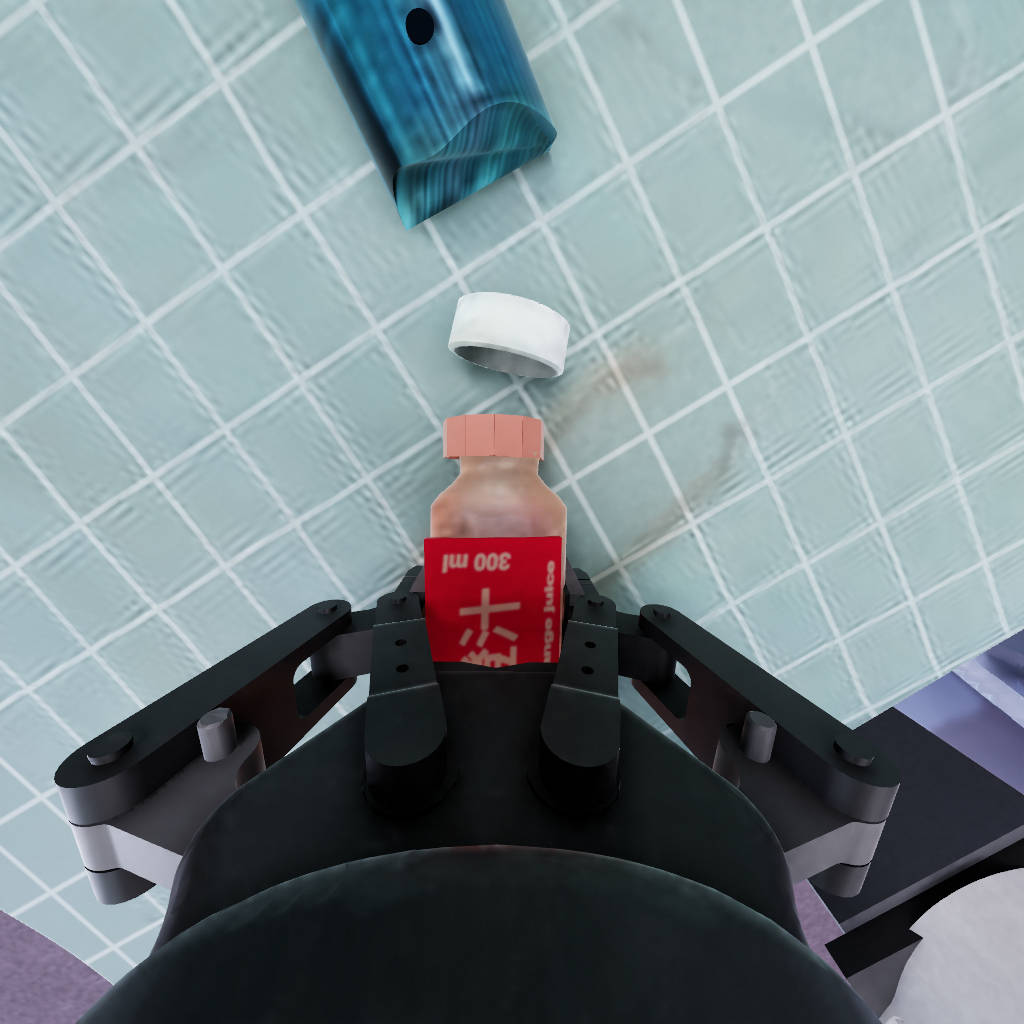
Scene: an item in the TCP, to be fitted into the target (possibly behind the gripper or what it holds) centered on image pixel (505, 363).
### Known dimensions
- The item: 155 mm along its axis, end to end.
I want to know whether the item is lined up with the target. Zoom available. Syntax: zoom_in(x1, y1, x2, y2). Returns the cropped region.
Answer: zoom_in(280, 160, 850, 730)
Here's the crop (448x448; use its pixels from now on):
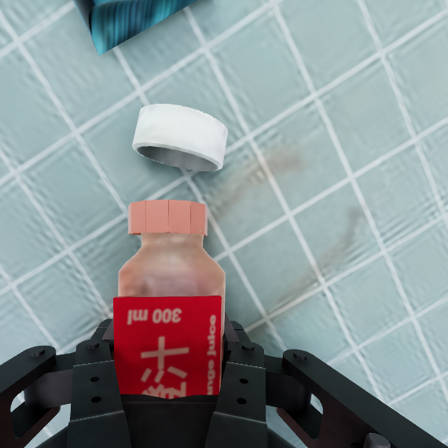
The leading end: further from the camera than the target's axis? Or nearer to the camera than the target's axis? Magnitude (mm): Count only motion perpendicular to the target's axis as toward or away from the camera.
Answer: Unclear from this view: probably between 11.0 mm nearer and 1.0 mm nearer. A closer look or another angle would help.
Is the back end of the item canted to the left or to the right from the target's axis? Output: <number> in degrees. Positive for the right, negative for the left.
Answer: 10.2
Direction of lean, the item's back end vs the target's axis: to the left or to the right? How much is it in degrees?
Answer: 10.2 degrees right
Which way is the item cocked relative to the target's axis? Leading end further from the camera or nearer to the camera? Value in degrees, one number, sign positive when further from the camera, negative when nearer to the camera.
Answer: 6.5
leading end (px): (168, 206)
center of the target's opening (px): (177, 159)
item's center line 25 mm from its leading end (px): (167, 261)
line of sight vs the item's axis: 81.4 degrees
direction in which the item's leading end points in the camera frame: [0.02, -1.00, -0.09]
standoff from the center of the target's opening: 21.8 mm
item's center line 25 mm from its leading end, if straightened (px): (158, 259)
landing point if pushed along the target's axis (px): (177, 157)
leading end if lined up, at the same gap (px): (168, 206)
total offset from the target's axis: 5.0 mm
